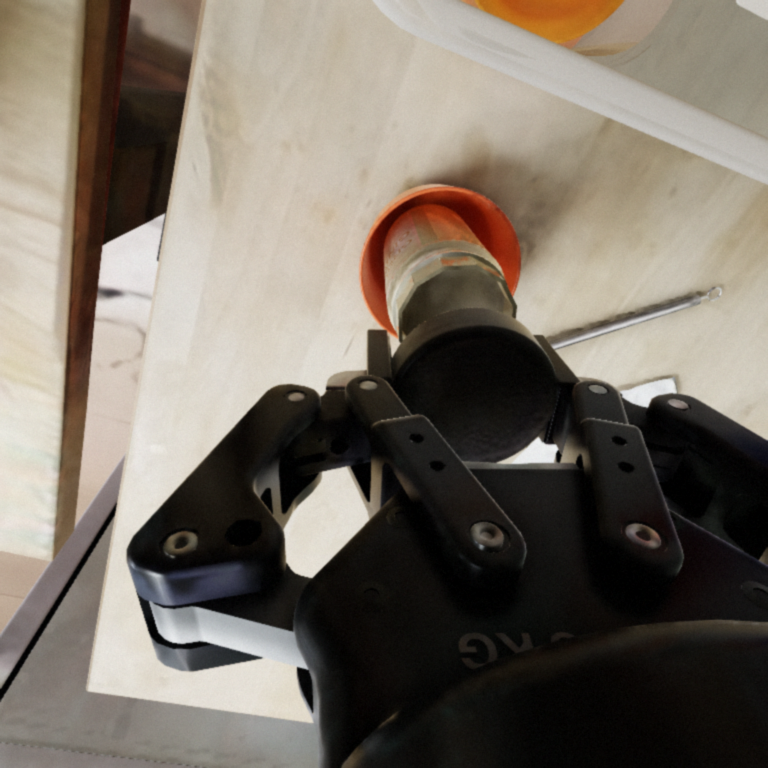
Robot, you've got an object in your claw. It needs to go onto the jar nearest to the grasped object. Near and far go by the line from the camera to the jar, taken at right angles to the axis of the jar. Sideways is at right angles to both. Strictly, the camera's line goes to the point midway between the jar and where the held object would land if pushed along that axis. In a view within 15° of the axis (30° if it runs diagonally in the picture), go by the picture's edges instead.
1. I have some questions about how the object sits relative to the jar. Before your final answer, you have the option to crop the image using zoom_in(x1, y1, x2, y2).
zoom_in(320, 170, 620, 470)
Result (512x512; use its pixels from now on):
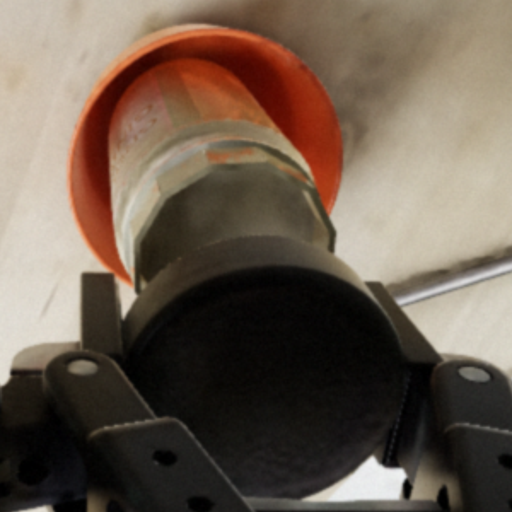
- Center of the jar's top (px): (234, 261)
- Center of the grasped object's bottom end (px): (246, 357)
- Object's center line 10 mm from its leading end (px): (256, 386)
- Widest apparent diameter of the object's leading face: 269 px
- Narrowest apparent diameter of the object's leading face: 226 px
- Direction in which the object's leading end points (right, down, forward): [-0.03, -0.50, 0.86]
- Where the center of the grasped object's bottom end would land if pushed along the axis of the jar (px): (222, 295)
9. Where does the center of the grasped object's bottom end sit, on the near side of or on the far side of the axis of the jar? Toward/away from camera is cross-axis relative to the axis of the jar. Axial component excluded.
Far side
